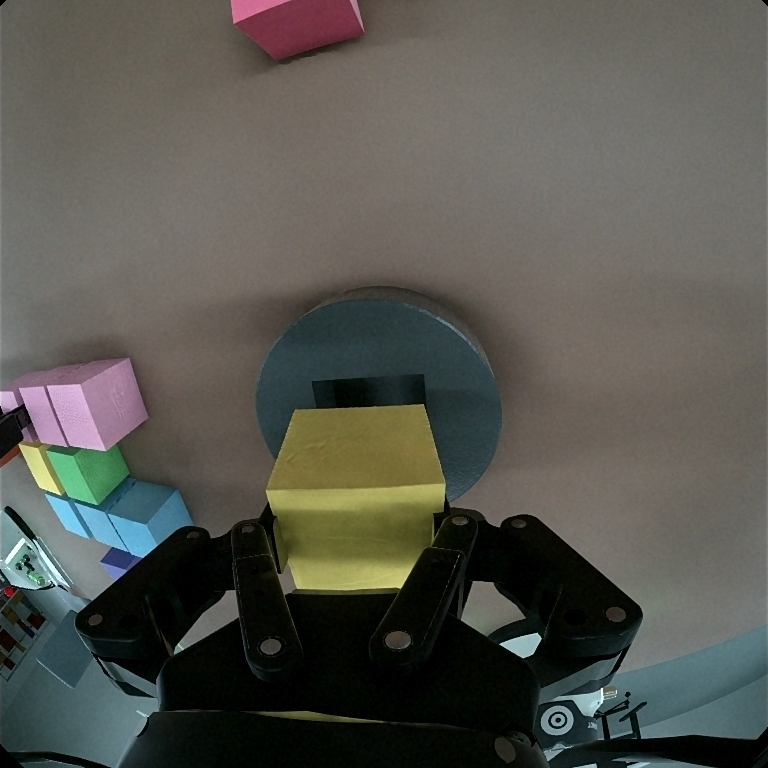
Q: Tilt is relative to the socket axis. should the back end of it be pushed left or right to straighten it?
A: left
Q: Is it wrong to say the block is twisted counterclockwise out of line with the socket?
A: Yes
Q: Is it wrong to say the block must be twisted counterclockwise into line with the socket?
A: No
